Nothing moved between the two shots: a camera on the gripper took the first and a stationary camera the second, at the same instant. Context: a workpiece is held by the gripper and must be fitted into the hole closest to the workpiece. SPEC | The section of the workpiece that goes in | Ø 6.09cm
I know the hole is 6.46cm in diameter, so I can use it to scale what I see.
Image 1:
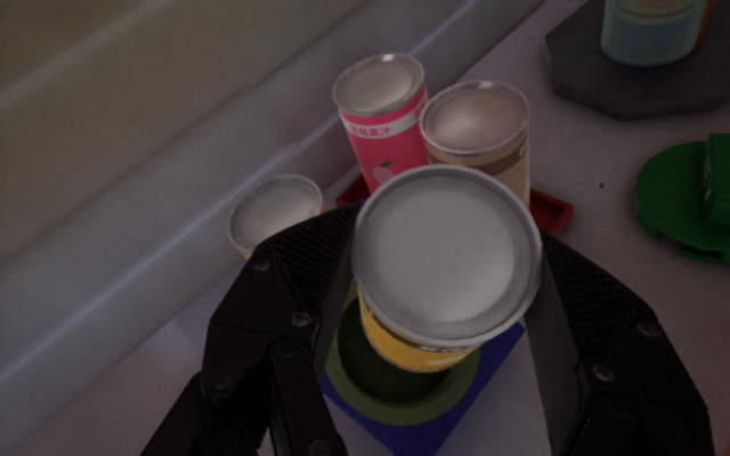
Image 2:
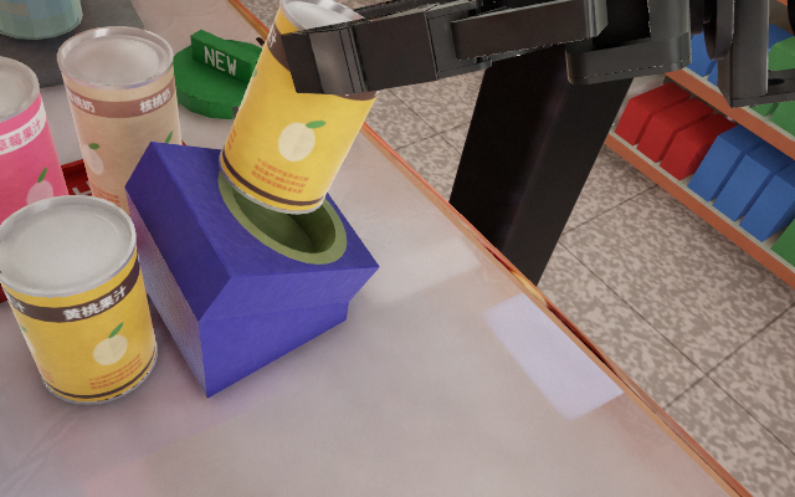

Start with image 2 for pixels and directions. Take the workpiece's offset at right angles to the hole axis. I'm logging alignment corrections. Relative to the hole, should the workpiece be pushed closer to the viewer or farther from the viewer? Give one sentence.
It should be pushed closer to the viewer.
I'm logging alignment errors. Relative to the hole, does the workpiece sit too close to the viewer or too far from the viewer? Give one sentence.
It sits too far from the viewer.
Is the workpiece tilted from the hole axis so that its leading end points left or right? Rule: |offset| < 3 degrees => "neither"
right
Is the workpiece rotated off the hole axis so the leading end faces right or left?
right
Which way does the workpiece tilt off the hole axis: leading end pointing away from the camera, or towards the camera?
away
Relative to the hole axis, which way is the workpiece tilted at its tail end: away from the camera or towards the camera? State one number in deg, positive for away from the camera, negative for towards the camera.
-3
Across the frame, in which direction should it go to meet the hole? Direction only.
right
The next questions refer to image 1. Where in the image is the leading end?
(421,309)
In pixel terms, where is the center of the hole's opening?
(401,340)
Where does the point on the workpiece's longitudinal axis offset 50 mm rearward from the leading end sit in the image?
(432,283)
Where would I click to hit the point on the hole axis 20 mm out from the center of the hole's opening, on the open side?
(405,341)
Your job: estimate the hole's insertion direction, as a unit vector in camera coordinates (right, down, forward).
[-0.02, 0.21, 0.98]
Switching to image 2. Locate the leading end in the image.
(272,177)
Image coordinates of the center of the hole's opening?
(285,208)
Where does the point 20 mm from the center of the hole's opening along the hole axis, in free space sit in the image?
(305,182)
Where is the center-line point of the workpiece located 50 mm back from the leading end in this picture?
(307,101)
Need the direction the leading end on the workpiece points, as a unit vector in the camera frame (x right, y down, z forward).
[-0.45, 0.72, 0.52]
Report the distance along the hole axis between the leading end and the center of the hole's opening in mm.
5.9 mm
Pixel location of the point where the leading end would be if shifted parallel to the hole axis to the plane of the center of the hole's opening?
(267,184)
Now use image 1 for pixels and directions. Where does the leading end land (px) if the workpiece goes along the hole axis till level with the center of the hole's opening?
(420,309)
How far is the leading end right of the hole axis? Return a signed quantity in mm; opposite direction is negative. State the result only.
10.0
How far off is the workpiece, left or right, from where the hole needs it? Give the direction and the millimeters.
10.0 mm right
